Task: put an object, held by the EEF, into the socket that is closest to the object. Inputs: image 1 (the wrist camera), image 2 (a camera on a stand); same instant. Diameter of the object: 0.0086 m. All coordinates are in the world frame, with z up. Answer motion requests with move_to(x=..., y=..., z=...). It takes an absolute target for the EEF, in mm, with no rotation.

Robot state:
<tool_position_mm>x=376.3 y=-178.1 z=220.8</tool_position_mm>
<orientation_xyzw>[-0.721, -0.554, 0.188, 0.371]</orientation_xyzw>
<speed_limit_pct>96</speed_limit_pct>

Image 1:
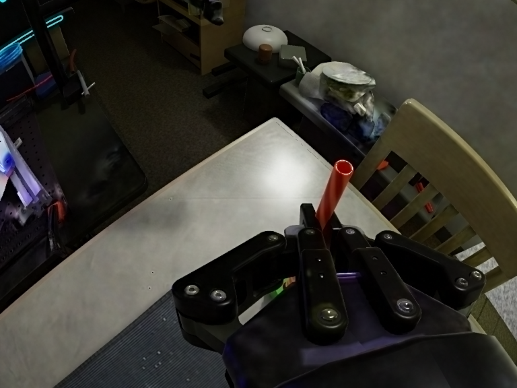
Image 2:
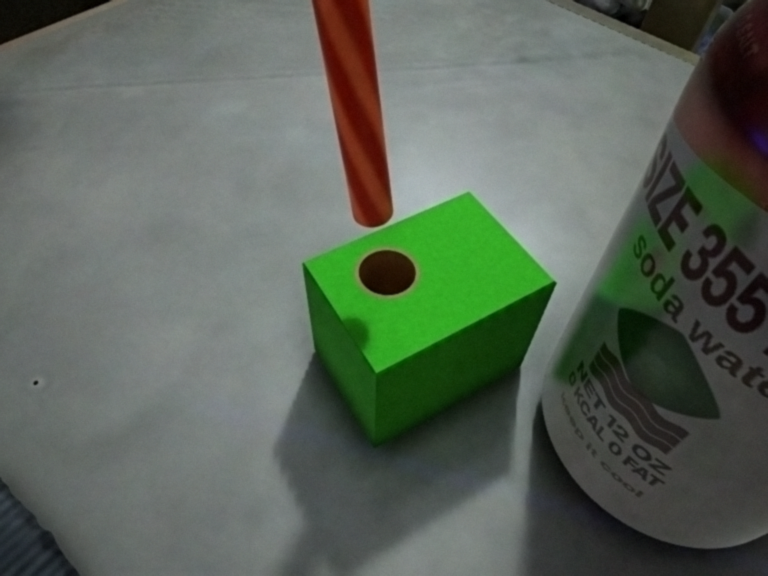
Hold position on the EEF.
move_to(x=376.3, y=-178.1, z=220.8)
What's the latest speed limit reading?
96%
